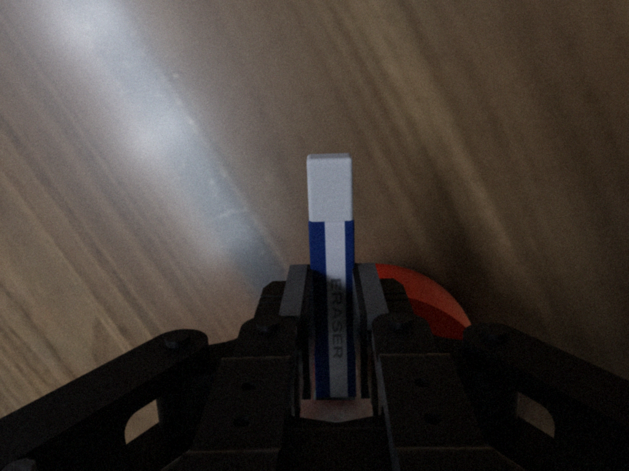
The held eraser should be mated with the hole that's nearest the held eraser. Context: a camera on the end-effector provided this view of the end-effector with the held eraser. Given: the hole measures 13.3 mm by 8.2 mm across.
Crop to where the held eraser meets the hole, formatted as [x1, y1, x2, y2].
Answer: [200, 200, 440, 440]
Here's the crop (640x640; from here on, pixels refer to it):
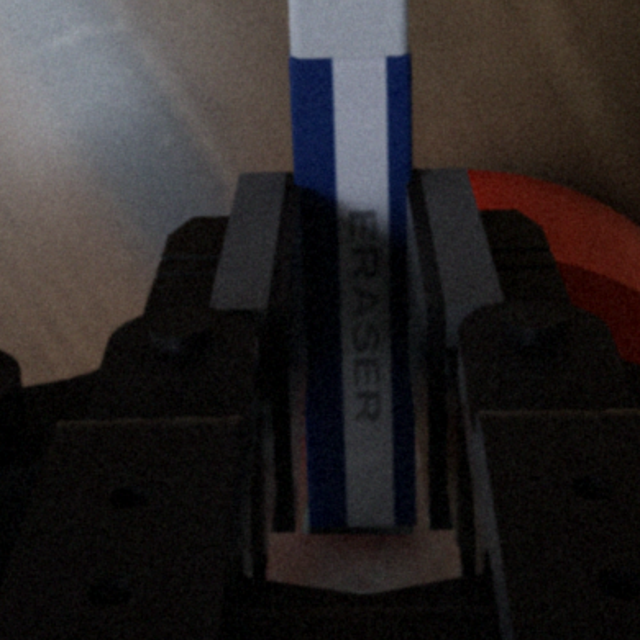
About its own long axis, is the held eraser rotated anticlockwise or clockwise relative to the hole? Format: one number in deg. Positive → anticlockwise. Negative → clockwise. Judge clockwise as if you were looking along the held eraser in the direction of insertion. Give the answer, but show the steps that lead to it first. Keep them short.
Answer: Across its leading end, its midline runs from [309, 510] to [415, 507]
Matched to the hole, that would run from [309, 507] to [415, 509]
So it's rolled about 4° anticlockwise
Answer: 4
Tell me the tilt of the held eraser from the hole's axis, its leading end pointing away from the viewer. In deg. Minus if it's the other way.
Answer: 9
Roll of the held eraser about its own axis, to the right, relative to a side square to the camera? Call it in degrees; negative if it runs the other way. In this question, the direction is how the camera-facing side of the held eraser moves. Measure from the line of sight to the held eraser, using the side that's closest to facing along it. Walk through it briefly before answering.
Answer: Across its leading end, its midline runs from [309, 510] to [415, 507]
Square to the camera, that would run from [309, 509] to [415, 507]
So it's rolled about 0°
Answer: 0
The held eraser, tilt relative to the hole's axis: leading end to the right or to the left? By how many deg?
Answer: 0 deg
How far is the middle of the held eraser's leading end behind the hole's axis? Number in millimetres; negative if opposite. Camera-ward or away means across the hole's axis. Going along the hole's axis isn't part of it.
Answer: -4.1
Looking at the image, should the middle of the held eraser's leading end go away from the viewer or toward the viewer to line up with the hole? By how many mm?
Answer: 4.1 mm away
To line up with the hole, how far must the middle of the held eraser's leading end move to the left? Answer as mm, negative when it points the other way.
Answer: 0.4
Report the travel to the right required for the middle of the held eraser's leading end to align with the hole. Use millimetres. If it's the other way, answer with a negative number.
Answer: -0.4
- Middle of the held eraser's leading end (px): [362, 508]
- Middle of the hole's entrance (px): [359, 516]
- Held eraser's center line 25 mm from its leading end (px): [357, 323]
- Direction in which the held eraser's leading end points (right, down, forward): [0.04, 0.93, 0.37]
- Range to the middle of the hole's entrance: 18.2 cm
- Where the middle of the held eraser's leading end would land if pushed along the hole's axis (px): [363, 534]
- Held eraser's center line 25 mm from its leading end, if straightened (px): [354, 308]
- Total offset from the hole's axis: 4.1 mm
